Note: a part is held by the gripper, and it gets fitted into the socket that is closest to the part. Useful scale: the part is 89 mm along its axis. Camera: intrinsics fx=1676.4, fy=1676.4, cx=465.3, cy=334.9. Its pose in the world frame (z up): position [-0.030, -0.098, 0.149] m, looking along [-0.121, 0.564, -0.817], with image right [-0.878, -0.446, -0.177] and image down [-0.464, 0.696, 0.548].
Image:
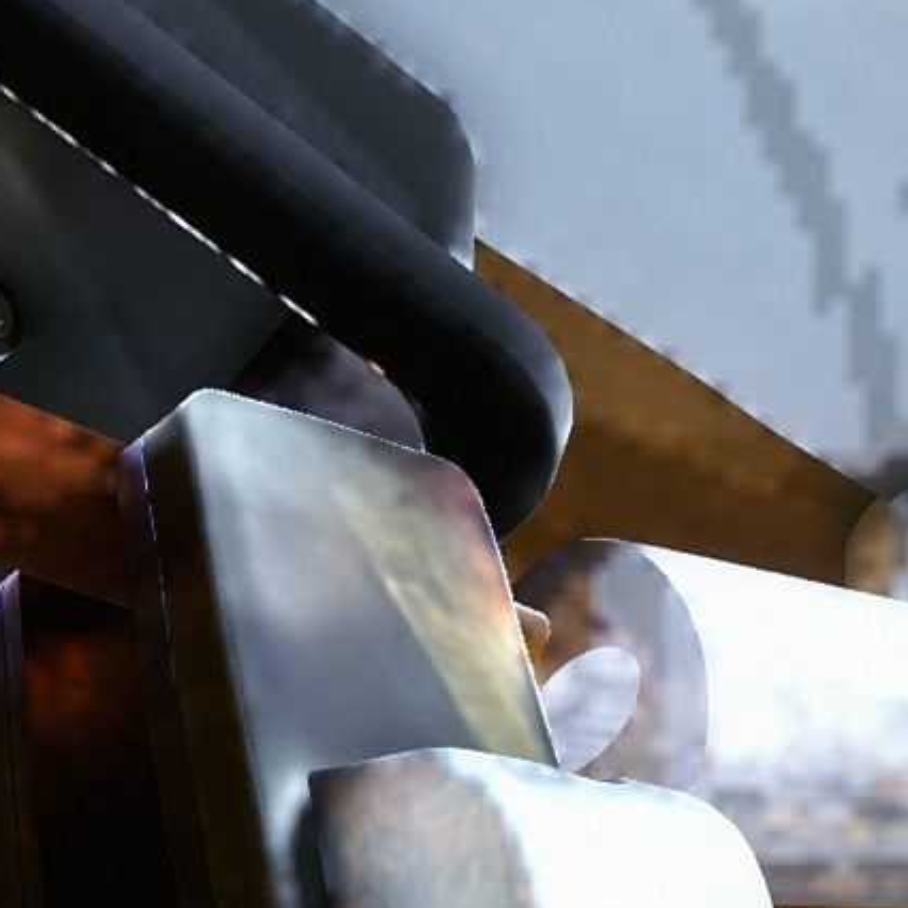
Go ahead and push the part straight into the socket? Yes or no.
No. Swing the part's rear end 9° toward the bottom of the picture and 2° to the near side, pivoting on its leading end. Shift the part 2.5 mm toward the bottom of the picture and 2.9 mm to the far side. Then push it straight in.

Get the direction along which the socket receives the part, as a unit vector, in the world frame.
[-0.84, 0.17, -0.51]

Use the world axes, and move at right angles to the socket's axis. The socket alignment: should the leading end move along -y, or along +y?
+y

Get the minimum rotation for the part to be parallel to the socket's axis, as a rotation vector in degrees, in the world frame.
[-3, -8, 3]

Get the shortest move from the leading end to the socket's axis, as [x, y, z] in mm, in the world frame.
[0.5, 3.7, 0.4]

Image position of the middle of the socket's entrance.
(577, 712)

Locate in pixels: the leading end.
(500, 666)

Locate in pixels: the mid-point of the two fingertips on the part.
(214, 541)

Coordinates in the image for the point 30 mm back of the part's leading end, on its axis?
(129, 529)

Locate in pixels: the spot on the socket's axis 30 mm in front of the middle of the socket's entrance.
(238, 669)

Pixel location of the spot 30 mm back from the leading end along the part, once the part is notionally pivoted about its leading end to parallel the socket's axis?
(117, 610)

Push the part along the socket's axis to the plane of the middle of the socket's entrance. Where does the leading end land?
(608, 681)
